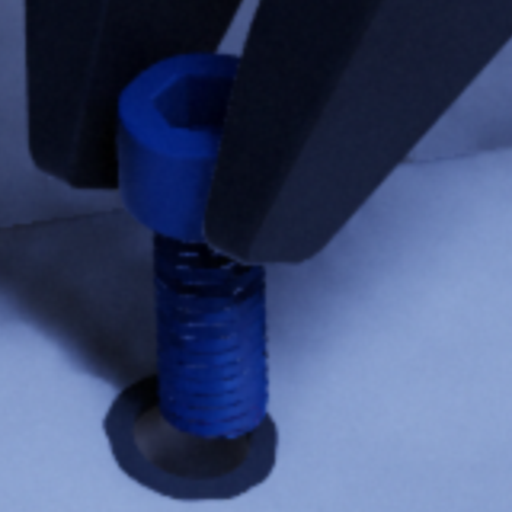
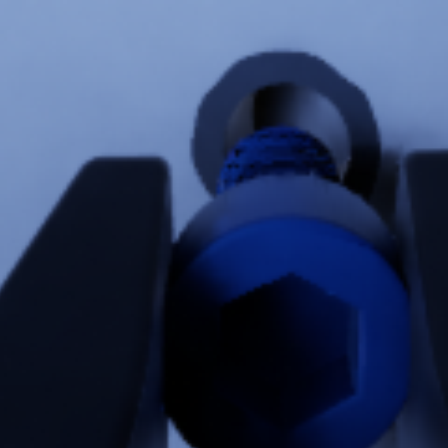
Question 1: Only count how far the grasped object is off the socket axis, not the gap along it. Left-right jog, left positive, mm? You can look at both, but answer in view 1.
1 mm
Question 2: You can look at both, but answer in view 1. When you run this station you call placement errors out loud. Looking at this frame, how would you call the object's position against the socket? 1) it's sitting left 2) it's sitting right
2
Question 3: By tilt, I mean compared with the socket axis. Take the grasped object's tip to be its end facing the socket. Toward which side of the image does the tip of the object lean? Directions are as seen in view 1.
Right
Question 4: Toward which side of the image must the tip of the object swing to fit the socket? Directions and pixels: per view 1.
Left
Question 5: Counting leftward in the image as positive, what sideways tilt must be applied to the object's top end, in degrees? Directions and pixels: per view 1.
-10°
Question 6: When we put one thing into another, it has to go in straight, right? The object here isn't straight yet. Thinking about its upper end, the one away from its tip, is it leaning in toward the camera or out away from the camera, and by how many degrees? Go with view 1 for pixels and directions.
Out away from the camera, 5 degrees.
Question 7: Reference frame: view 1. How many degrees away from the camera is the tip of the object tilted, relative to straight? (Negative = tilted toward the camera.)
-5°
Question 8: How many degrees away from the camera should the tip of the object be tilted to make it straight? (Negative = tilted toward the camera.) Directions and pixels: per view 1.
5°
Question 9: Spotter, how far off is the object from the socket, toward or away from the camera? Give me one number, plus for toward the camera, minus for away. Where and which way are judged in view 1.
-2 mm
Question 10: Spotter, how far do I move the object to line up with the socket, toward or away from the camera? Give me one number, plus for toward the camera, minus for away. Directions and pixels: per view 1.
+2 mm
